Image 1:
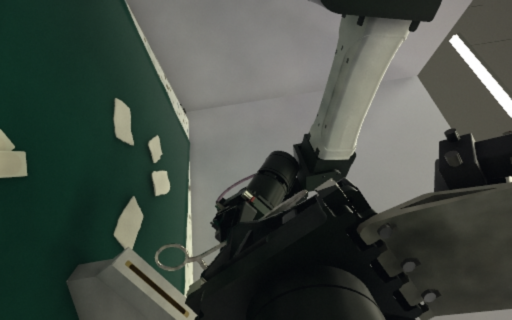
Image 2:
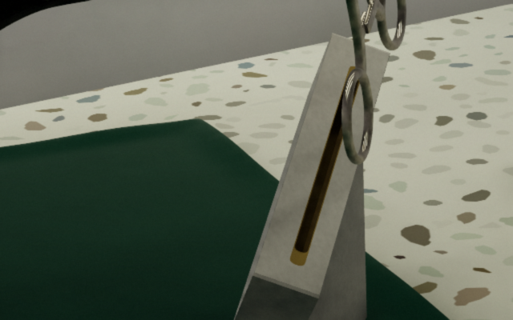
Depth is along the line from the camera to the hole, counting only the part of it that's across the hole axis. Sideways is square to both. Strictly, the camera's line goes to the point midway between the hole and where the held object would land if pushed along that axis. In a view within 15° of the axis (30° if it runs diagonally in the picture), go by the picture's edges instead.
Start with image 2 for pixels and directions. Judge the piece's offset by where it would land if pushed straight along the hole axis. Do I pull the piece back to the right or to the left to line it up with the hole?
left
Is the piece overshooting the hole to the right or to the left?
right
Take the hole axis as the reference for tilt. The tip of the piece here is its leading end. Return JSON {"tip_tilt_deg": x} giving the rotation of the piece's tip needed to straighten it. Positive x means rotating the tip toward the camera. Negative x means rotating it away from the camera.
{"tip_tilt_deg": -2}
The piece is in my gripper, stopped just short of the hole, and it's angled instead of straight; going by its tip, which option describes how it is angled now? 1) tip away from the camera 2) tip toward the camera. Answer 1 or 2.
2
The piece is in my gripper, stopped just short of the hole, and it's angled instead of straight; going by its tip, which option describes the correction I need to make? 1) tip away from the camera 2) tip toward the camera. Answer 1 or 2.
1
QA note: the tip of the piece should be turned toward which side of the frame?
Left
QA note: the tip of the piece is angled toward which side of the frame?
Right
